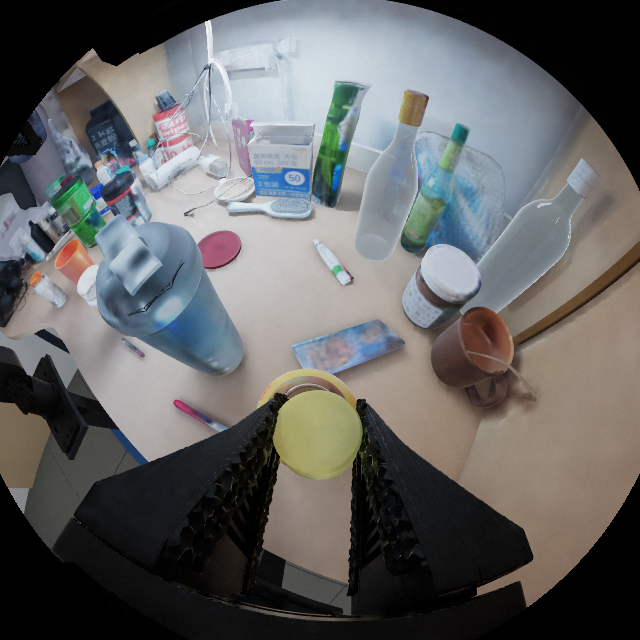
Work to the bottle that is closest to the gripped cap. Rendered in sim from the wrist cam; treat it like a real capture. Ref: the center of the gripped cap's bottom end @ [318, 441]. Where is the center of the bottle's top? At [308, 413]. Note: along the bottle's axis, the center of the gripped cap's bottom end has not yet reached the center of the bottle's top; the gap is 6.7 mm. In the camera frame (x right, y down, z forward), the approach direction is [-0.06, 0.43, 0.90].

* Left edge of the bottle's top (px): [278, 412]
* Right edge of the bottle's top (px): [339, 413]
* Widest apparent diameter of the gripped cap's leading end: 80 px
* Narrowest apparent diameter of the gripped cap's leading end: 74 px
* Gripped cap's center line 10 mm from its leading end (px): [317, 434]
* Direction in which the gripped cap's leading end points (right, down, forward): [0.03, 0.67, 0.74]
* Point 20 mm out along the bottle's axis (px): [309, 409]
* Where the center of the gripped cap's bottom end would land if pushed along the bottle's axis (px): [317, 440]

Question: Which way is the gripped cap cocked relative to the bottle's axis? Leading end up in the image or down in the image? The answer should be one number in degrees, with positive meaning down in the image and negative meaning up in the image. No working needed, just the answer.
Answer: 16

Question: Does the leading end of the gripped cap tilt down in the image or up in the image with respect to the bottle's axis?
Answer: Down

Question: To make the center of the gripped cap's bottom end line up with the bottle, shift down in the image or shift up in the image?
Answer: Up

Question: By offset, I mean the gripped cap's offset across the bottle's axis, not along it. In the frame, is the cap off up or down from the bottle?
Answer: down

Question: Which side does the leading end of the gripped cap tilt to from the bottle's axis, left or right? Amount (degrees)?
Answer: 5° right

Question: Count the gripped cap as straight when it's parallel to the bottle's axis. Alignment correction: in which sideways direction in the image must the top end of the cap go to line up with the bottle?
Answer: Right
